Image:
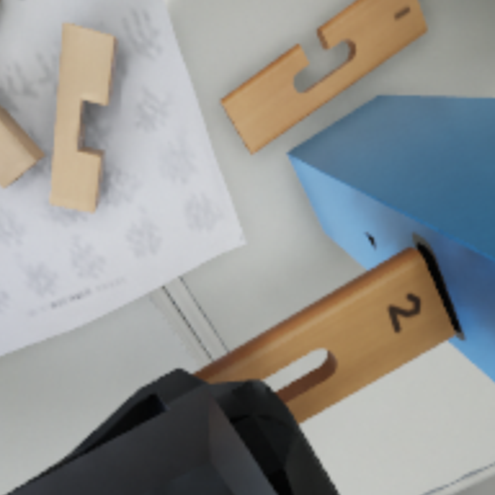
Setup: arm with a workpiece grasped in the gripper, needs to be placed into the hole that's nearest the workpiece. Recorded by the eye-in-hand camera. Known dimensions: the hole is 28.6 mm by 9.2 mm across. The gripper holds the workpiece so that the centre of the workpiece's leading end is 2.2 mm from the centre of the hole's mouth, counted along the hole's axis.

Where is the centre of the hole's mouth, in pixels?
(439, 289)
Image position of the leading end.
(431, 292)
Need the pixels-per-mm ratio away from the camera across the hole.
1.1
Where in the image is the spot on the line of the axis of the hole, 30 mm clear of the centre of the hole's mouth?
(338, 345)
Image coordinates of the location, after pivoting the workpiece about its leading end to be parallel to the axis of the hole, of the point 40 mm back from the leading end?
(298, 365)
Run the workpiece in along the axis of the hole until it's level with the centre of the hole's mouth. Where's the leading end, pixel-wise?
(438, 288)
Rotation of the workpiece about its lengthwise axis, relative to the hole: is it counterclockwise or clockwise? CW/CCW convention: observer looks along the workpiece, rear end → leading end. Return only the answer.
counterclockwise
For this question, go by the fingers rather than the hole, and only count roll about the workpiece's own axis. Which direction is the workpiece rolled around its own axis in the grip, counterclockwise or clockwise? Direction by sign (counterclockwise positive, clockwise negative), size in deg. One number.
1
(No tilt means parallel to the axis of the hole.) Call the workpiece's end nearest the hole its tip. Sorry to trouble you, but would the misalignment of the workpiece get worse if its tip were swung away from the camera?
Yes
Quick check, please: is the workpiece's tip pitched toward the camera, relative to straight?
No
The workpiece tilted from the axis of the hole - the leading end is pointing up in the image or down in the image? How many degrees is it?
up, 1°
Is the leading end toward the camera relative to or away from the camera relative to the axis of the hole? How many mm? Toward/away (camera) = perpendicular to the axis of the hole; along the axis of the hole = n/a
Unclear from this view: probably between 9.0 mm toward and 1.0 mm away. I'd look again from closer, or from another side.
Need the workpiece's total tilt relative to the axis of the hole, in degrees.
4°
